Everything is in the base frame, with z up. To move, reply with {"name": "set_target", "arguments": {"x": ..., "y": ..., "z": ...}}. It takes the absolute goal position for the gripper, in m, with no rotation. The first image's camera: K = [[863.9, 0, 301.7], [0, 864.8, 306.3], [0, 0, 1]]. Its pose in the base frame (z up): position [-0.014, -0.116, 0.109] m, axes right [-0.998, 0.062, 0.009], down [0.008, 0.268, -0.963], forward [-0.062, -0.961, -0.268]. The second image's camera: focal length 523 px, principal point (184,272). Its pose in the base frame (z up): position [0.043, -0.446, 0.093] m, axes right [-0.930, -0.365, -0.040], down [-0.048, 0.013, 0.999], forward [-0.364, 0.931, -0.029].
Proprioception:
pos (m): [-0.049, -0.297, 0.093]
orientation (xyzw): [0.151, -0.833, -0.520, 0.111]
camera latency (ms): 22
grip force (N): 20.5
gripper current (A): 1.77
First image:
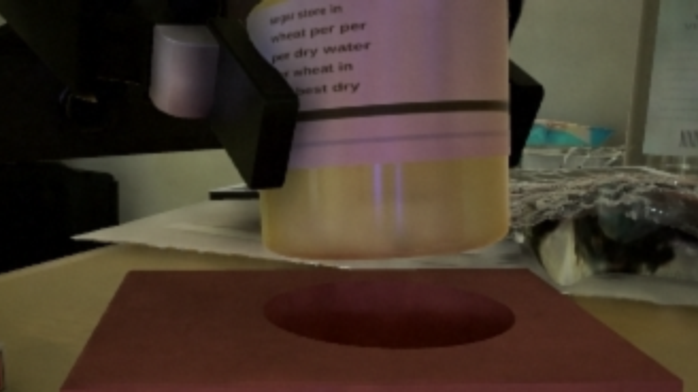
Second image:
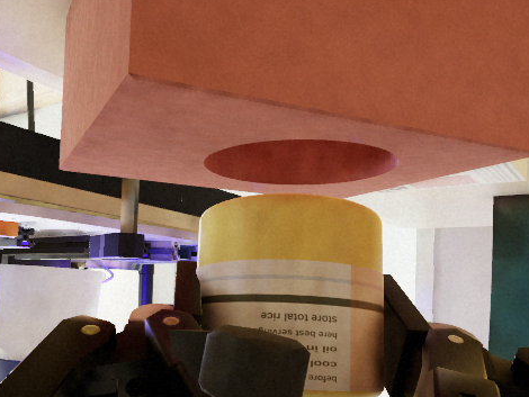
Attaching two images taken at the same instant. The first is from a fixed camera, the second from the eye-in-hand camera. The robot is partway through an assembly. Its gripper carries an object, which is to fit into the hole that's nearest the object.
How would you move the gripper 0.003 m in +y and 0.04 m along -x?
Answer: {"name": "set_target", "arguments": {"x": -0.089, "y": -0.294, "z": 0.093}}

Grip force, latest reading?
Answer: 20.5 N
